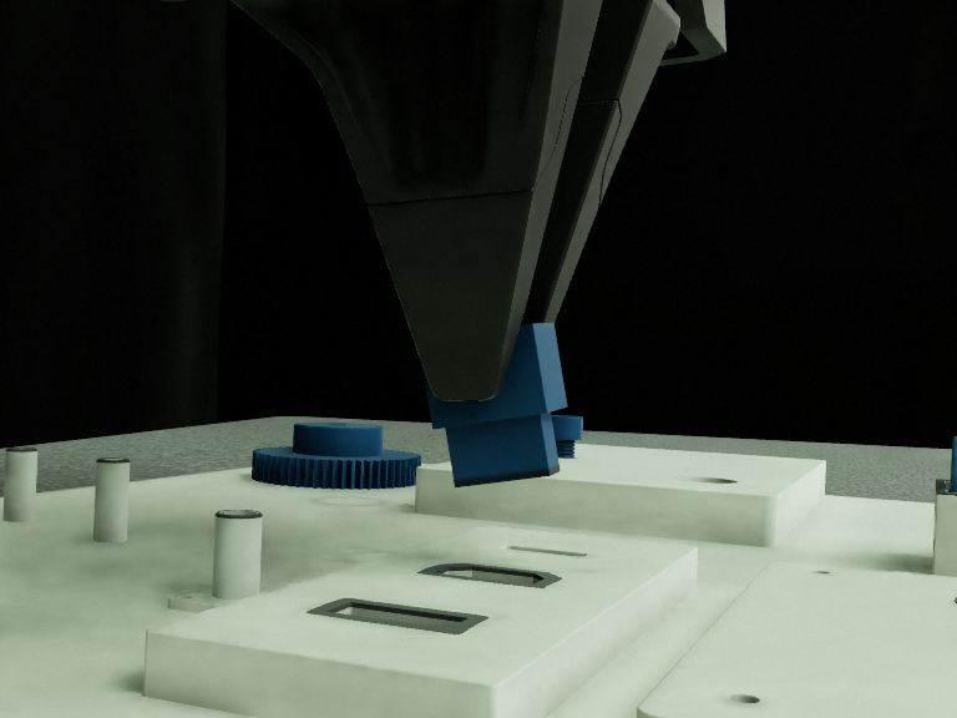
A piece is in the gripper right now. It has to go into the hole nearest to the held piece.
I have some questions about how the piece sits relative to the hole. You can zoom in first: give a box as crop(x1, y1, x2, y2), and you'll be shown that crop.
crop(360, 350, 640, 630)
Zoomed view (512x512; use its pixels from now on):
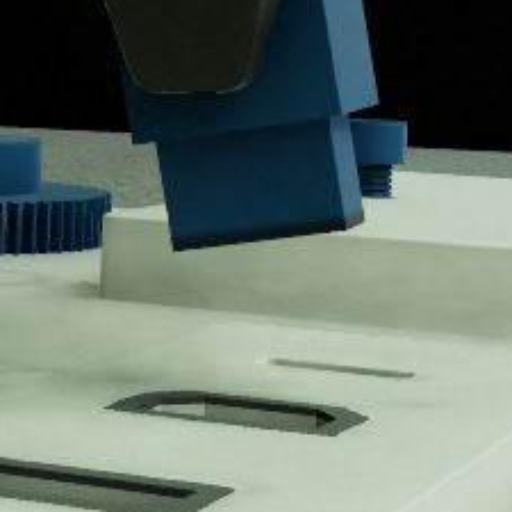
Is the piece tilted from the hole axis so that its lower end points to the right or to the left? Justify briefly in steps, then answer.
Lower end at (274, 234)
10 mm back along its center line: (257, 129)
If it were straight, that would be at (278, 128)
The difference has a component of 21.3 px to the left
At about 10.57 px/mm, that's 21.3 / 10.57 = 2.0 mm
Its top leans asin(2.0 / 10) = 12° that way, so its lower end points to the right
=> Right
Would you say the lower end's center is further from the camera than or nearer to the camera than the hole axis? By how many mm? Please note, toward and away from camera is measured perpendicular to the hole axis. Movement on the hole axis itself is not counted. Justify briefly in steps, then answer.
Lower end at (274, 234), hole at (242, 410)
Gap along the axis ≈ 16.7 mm
Pushed straight in, it lands at (267, 412)
Its miss has a component of 0.7 px nearer to the camera
Scale that way ≈ 1.99 px/mm
Offset = 0.7 / 1.99 = 0.4 mm
=> Nearer, 0.4 mm
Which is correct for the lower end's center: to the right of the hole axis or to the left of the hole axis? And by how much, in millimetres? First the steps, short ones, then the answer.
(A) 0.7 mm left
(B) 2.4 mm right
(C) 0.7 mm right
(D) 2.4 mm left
Lower end at (274, 234), hole at (242, 410)
Gap along the axis ≈ 16.7 mm
Pushed straight in, it lands at (267, 412)
Its miss has a component of 25.3 px to the right
Scale that way ≈ 10.57 px/mm
Offset = 25.3 / 10.57 = 2.4 mm
=> B
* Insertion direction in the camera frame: [-0.04, 1.00, -0.01]
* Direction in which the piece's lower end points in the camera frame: [0.16, 0.99, -0.01]
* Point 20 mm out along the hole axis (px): (250, 198)
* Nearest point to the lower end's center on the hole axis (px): (249, 233)
